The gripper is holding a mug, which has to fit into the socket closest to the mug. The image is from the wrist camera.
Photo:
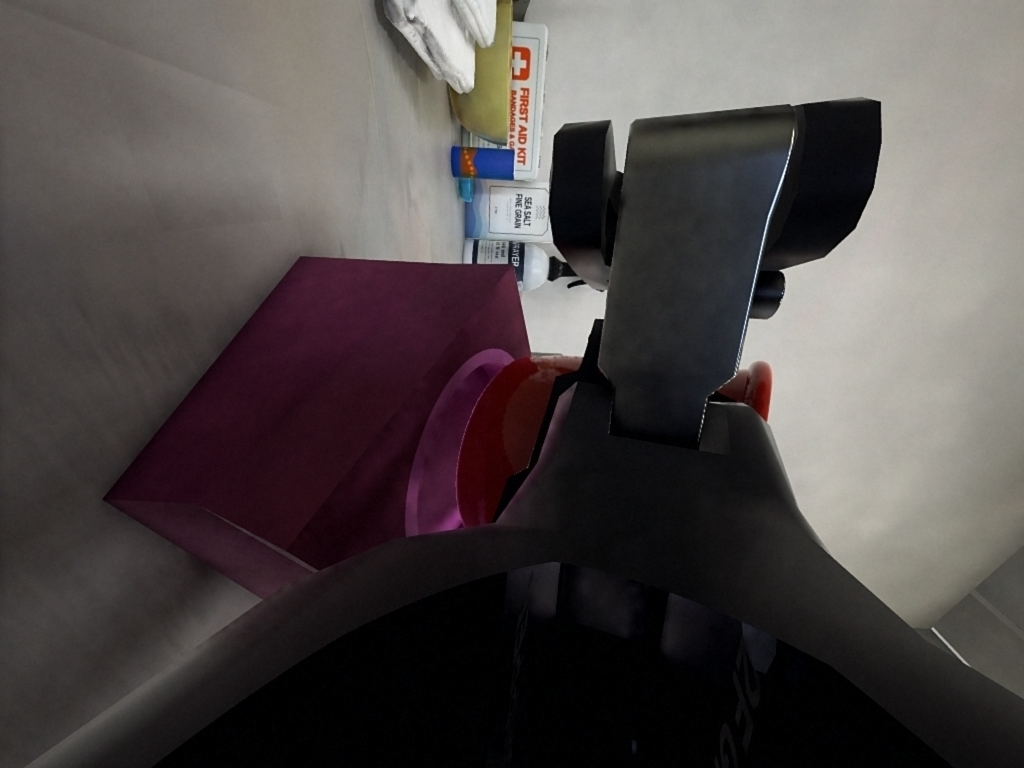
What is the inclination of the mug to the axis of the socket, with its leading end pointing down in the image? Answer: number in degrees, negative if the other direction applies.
-2
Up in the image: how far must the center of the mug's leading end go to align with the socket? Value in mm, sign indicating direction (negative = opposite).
-8
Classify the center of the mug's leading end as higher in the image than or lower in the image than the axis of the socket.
Higher
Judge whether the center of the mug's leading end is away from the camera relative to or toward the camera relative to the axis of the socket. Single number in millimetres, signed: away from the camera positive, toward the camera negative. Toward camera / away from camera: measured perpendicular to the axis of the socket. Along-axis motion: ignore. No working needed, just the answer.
7
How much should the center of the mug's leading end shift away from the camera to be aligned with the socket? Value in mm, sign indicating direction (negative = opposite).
-7
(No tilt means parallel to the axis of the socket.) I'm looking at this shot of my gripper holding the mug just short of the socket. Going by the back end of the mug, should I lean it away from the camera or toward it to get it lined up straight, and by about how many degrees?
Away from the camera, 8°
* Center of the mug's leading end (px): (514, 447)
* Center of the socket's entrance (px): (483, 461)
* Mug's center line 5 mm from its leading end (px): (524, 450)
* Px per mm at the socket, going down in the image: 2.5
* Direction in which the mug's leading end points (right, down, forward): [-0.84, -0.14, 0.52]
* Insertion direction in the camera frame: [-0.90, -0.14, 0.40]
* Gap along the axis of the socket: 9 mm
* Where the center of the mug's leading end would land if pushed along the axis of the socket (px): (495, 443)
